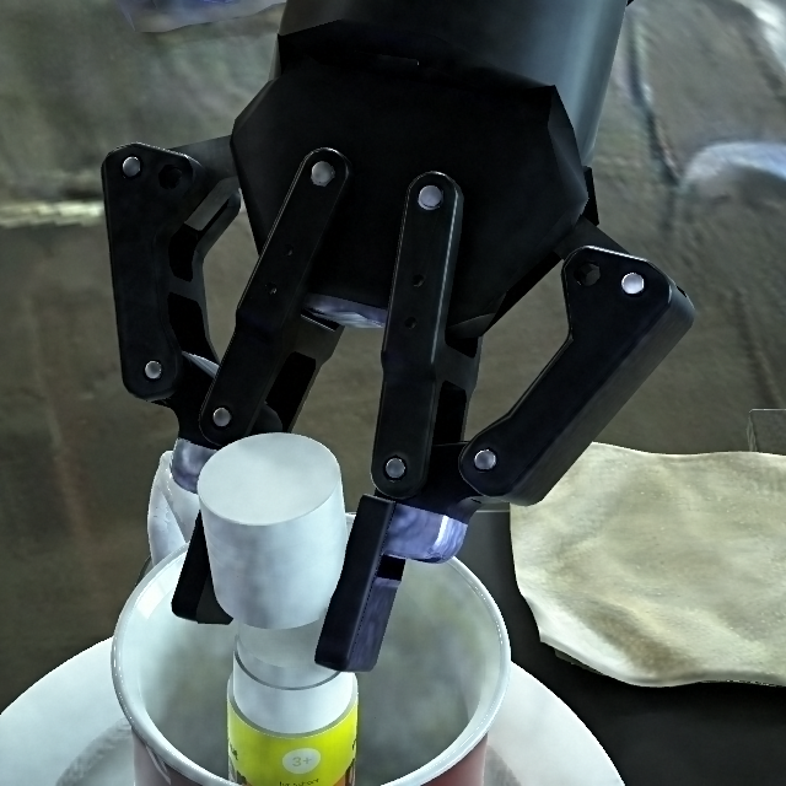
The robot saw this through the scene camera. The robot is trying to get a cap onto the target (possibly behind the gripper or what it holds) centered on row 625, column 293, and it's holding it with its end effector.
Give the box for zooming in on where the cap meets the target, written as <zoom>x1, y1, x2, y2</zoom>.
<zoom>150, 400, 410, 660</zoom>
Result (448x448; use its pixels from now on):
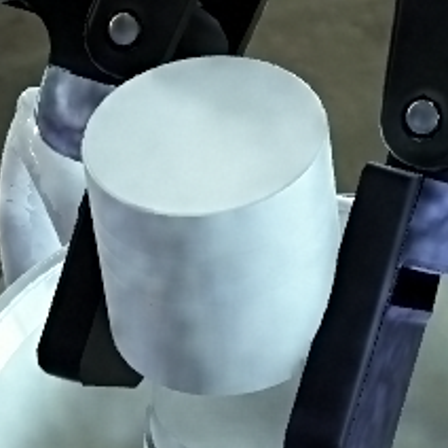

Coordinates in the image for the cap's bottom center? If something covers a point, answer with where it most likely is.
[229, 311]

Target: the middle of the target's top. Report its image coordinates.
[246, 389]

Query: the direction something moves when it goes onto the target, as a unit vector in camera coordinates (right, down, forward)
[-0.04, 0.78, 0.63]

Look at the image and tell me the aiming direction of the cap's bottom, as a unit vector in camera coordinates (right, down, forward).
[0.07, 0.79, 0.61]

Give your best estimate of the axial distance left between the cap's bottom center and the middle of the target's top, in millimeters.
12.0 mm

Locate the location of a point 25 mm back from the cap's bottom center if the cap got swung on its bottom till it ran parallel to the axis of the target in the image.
[230, 164]

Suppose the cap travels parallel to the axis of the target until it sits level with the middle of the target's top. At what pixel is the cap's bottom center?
[229, 377]

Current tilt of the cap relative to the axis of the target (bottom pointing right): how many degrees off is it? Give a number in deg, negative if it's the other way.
+6

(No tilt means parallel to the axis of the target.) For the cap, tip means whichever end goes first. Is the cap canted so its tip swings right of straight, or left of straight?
Right

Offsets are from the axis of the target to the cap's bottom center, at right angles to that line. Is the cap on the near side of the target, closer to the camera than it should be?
No

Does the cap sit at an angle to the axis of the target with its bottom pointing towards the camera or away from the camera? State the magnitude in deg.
towards, 1 degree

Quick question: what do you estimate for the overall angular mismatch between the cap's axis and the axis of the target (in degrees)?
6 degrees
